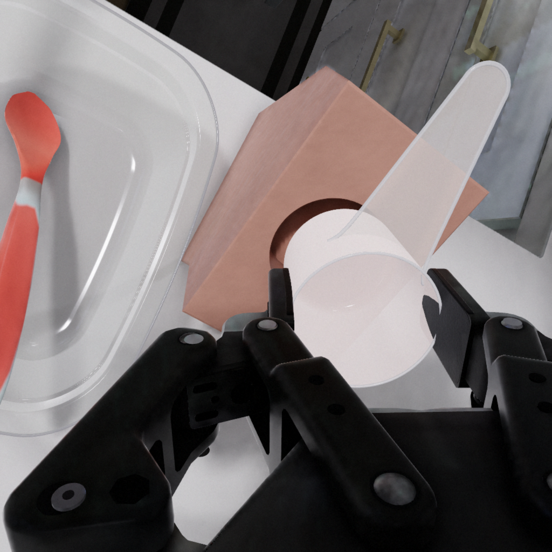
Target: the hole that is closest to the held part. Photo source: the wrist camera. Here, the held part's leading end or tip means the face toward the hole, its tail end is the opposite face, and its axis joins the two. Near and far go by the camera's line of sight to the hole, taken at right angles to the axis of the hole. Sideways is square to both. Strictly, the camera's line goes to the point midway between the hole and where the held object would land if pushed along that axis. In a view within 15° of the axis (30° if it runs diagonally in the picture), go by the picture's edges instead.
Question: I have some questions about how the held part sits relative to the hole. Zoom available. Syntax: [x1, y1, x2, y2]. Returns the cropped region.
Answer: [270, 150, 490, 370]
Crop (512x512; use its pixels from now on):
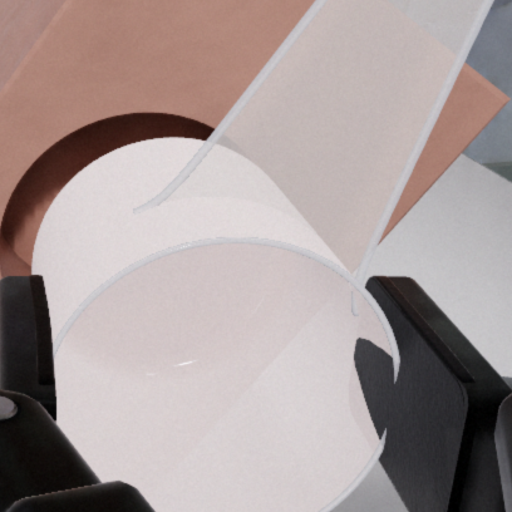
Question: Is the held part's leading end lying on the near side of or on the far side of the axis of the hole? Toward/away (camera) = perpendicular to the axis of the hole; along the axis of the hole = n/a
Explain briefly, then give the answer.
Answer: Leading end at [162, 258], hole at [137, 245]
Gap along the axis ≈ 2.3 mm
Pushed straight in, it lands at [159, 252]
Its miss has a component of 15.5 px to the far side
Scale that way ≈ 5.23 px/mm
Offset = 15.5 / 5.23 = 3.0 mm
Answer: far side
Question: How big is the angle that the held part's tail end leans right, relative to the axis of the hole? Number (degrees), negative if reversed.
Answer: -1
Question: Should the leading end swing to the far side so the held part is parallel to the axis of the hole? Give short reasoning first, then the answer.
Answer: If it were straight, the held part would be seen about 29° from end-on
It's seen about 26° from end-on
Its tail end leans 29 - 26 = 3° to the near side, so its leading end points to the far side
Answer: no
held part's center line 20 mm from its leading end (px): [182, 311]
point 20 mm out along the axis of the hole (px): [159, 301]
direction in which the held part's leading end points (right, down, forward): [-0.04, -0.43, 0.90]
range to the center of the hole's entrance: 20.0 cm
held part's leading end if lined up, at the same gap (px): [139, 251]
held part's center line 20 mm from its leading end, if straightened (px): [187, 316]
